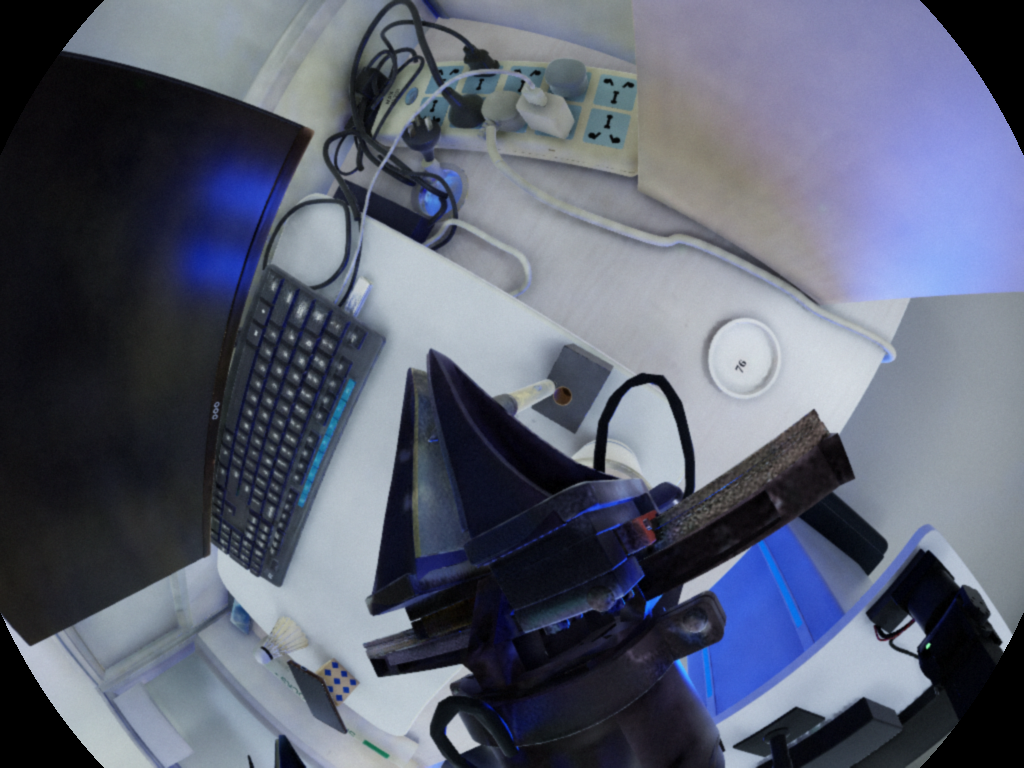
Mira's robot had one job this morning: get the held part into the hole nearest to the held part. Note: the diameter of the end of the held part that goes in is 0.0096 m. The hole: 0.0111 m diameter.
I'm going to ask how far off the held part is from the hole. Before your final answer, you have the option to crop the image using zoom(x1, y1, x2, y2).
zoom(520, 320, 620, 420)
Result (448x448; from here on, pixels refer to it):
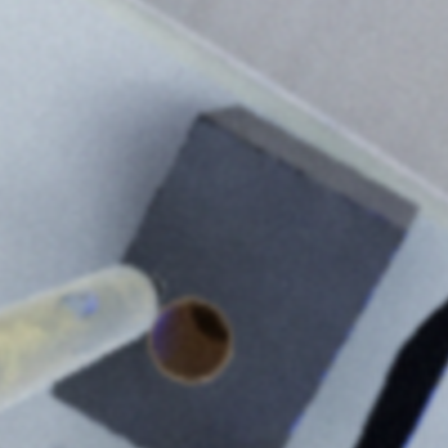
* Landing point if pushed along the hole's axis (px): (155, 284)
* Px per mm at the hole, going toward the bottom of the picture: 7.0

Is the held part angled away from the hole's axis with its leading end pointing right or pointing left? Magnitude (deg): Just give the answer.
Right, 3°
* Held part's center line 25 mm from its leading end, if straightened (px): (102, 322)

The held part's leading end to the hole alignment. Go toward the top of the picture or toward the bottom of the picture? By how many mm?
Down, 7.7 mm
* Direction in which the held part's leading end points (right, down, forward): [0.34, -0.11, 0.93]

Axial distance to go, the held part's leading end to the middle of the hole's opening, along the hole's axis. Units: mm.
Hard to tell when looking along the axis: about 0 to 16 mm. A look from the side would settle it.
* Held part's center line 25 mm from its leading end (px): (93, 316)
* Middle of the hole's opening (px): (190, 340)

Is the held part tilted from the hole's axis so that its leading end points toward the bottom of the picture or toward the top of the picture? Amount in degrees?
Down, 2°

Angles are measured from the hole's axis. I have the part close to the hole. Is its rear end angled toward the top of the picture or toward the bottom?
Top
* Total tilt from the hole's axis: 3°
